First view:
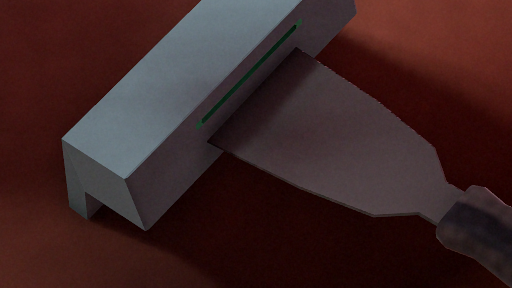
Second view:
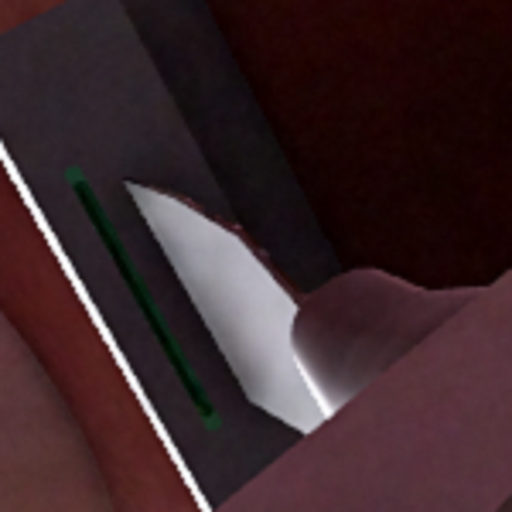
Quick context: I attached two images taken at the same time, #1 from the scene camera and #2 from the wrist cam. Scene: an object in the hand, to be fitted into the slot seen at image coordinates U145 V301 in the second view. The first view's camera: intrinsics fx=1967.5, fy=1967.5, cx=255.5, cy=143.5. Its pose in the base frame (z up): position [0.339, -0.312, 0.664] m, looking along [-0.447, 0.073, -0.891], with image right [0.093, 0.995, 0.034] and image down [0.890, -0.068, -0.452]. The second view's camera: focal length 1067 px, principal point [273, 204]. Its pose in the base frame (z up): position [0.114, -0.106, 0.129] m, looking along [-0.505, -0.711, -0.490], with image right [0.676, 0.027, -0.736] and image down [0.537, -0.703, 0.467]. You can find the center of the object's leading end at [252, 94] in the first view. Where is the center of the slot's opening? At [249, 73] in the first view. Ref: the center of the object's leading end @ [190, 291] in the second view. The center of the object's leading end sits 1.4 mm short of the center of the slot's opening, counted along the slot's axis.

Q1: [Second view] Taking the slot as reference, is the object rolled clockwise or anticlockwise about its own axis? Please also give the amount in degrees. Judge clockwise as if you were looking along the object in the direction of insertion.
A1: Anticlockwise, 1°
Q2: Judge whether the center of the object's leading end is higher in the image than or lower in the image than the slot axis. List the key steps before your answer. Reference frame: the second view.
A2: Leading end at [190, 291], slot at [145, 301]
Gap along the axis ≈ 1.4 mm
Pushed straight in, it lands at [188, 290]
Its miss has a component of 9.1 px toward the top of the picture
Scale that way ≈ 5.25 px/mm
Offset = 9.1 / 5.25 = 1.7 mm
So: Higher
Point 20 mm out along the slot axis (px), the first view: [292, 97]
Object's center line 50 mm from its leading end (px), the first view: [360, 156]
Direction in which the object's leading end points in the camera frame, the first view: [-0.75, -0.44, 0.50]
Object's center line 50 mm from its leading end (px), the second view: [262, 325]
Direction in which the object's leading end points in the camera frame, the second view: [-0.28, -0.02, 0.96]
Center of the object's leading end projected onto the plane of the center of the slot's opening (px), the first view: [249, 92]
